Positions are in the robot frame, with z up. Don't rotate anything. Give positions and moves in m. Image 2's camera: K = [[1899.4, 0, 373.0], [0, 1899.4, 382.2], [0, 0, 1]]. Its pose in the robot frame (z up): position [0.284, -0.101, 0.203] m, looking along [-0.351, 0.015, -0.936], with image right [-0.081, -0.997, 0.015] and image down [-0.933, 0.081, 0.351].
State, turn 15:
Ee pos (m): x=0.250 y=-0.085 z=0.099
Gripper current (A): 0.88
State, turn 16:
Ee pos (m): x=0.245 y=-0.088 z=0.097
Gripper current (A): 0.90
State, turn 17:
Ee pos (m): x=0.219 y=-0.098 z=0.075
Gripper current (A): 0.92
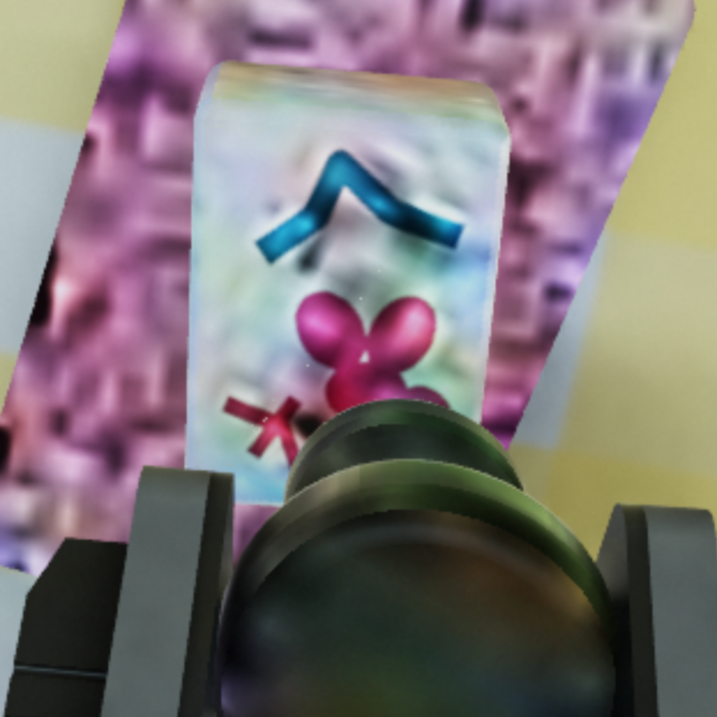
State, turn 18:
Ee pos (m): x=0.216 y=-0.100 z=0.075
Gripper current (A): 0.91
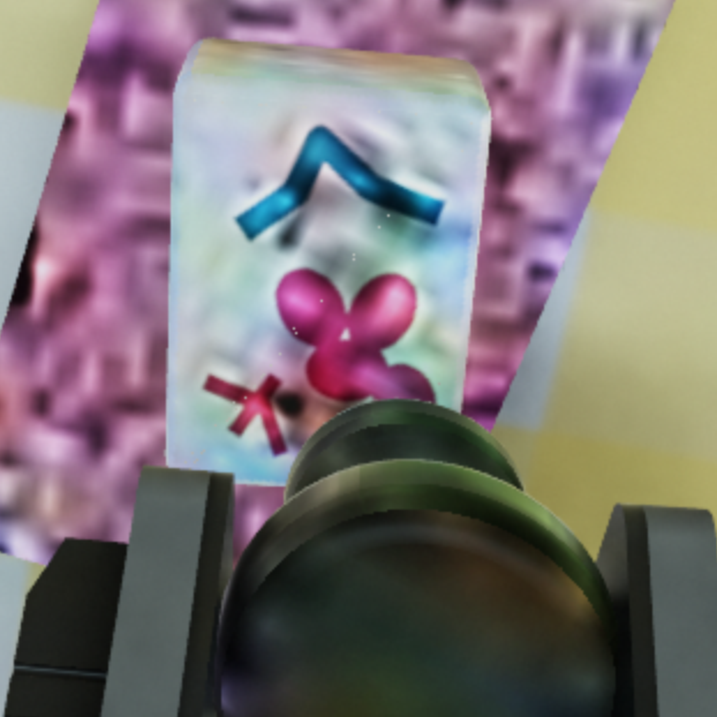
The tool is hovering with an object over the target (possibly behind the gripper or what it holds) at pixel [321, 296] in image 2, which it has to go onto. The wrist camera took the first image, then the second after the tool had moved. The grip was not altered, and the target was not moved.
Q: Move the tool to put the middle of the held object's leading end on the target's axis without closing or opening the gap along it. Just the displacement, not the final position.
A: x=0.009 y=0.007 z=0.000
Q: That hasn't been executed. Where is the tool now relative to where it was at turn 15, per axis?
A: x=-0.034 y=-0.015 z=-0.024
